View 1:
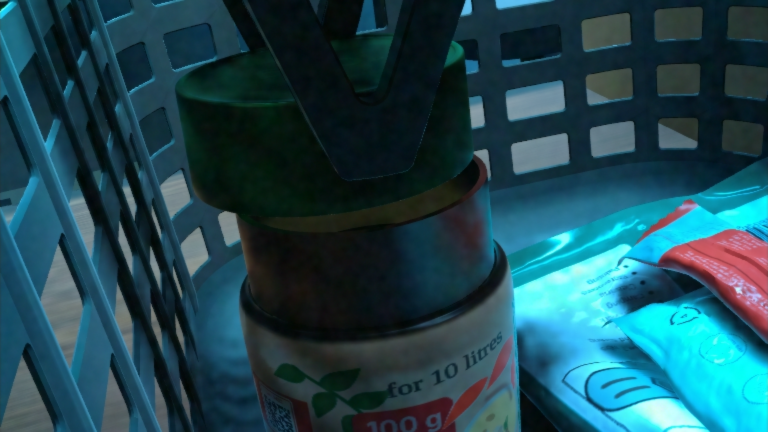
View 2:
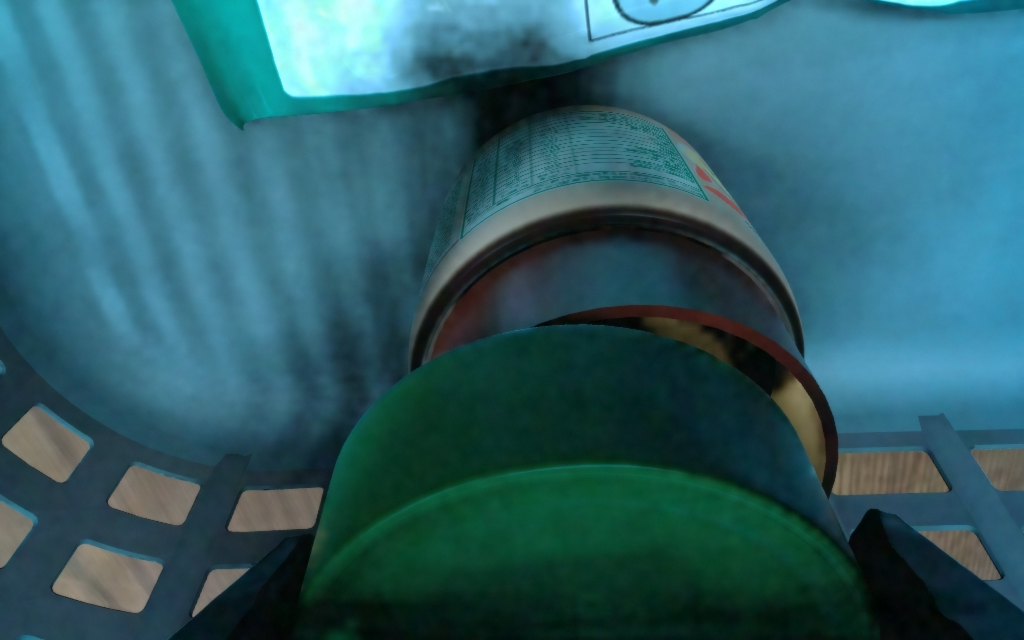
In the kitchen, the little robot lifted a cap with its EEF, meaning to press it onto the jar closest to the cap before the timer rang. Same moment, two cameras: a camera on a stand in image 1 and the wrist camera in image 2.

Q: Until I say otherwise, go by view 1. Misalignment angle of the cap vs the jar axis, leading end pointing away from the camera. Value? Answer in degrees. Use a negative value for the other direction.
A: 0
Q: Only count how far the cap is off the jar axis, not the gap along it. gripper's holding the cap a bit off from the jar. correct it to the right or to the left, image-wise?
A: to the right
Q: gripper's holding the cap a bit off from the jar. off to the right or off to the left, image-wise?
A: to the left
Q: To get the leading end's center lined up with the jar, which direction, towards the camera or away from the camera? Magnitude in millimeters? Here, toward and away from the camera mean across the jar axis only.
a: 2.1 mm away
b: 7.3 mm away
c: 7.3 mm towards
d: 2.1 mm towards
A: c
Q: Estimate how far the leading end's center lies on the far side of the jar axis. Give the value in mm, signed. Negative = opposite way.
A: 7.3
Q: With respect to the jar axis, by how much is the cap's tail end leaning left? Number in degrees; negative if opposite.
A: -1
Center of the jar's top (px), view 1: (360, 182)
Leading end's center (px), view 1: (333, 162)
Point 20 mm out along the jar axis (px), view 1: (348, 99)
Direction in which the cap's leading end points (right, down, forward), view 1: [0.11, 0.92, 0.38]
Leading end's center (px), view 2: (568, 528)
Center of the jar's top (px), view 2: (623, 486)
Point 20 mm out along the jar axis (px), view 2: (645, 606)
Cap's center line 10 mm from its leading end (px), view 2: (573, 586)
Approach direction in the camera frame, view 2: [0.00, -0.52, 0.85]
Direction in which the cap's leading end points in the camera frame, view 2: [0.00, -0.51, 0.86]
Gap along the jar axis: 3.2 mm
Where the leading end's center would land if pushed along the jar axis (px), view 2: (567, 511)
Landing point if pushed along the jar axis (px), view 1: (335, 175)
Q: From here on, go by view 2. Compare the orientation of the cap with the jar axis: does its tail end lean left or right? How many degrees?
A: 0 degrees
